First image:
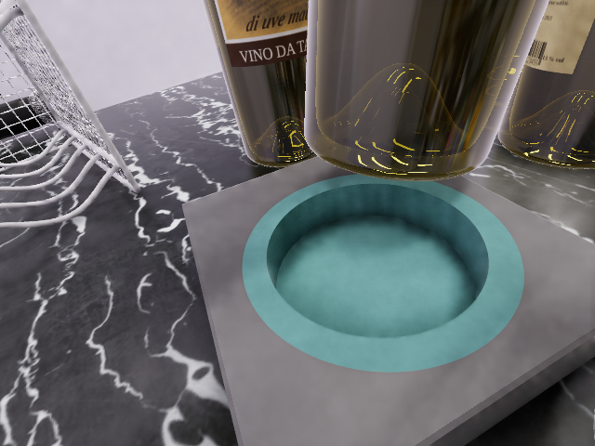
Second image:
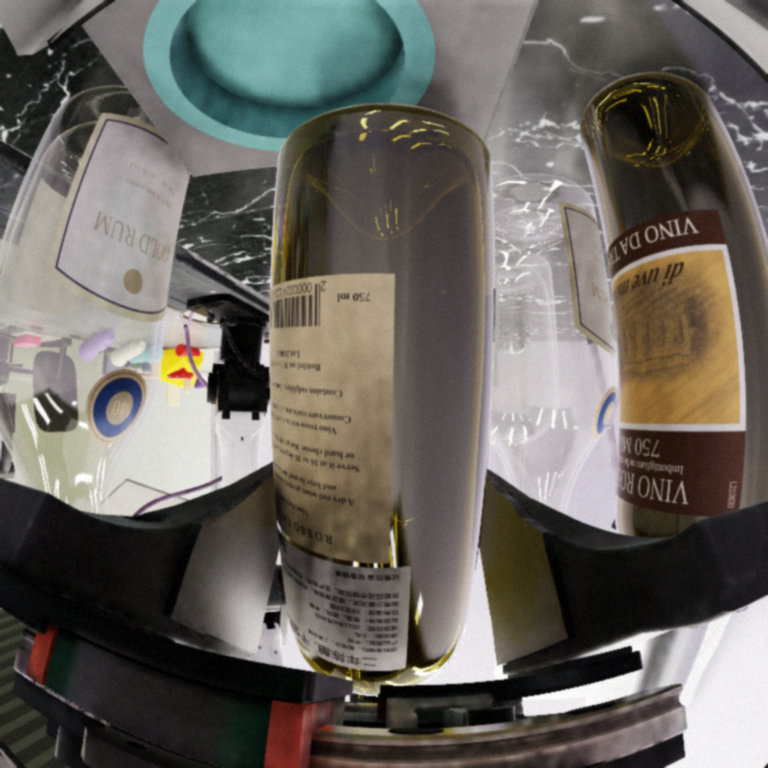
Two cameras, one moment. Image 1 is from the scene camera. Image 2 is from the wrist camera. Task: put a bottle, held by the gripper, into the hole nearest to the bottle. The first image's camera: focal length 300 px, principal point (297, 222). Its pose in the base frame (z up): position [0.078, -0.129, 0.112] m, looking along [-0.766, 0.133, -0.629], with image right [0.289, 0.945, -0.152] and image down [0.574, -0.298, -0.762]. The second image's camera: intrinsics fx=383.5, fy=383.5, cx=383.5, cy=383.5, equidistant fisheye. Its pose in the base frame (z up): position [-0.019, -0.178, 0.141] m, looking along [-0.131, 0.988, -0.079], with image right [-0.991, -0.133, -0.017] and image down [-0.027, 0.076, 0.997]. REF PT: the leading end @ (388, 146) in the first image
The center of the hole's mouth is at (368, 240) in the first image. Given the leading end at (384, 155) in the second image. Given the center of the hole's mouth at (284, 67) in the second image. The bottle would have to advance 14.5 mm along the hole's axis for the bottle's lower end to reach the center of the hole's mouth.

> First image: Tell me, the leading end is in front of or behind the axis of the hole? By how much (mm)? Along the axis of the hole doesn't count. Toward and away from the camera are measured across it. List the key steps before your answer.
The first image: leading end at (388, 146), hole at (368, 240)
The second image: leading end at (384, 155), hole at (284, 67)
Let g be the gap along the axis, d the offset away from the first image's camera, and s the offset to the right in the first image
s ≈ 7.1 mm
In the first image it looks 42.1 mm out along the axis: 0.72 g + 0.69 d - 0.03 s = 42.1
In the second image it looks 42.8 mm across the axis (right is positive): 0.97 d - 0.26 s = 42.8
Solving: g = 14.7 mm, d = 46.0 mm
Answer: Behind, 46.0 mm
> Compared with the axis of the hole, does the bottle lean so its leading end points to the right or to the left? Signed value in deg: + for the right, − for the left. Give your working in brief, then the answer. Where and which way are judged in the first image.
Leading end at (388, 146)
30 mm back along its center line: (403, 72)
If it were straight, that would be at (391, 74)
The difference has a component of 12.0 px to the right
At about 2.73 px/mm, that's 12.0 / 2.73 = 4.4 mm
Its rear end leans asin(4.4 / 30) = 8° that way, so its leading end points to the left
Answer: -8
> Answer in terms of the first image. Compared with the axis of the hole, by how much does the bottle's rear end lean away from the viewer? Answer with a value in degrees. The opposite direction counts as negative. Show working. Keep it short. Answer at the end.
If it were straight, the bottle would be seen about 63° from end-on
It's seen about 70° from end-on
Its rear end leans 70 - 63 = 7° away from the viewer, so its leading end points toward the viewer
Answer: 7
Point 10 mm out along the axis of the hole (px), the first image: (368, 220)
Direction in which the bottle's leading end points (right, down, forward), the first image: [-0.02, 0.82, 0.57]
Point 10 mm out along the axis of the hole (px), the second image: (279, 86)
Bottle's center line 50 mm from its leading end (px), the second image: (382, 285)
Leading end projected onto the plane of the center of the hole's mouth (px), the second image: (385, 127)
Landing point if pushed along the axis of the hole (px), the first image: (387, 174)
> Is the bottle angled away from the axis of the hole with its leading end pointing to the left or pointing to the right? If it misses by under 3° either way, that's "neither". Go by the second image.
neither
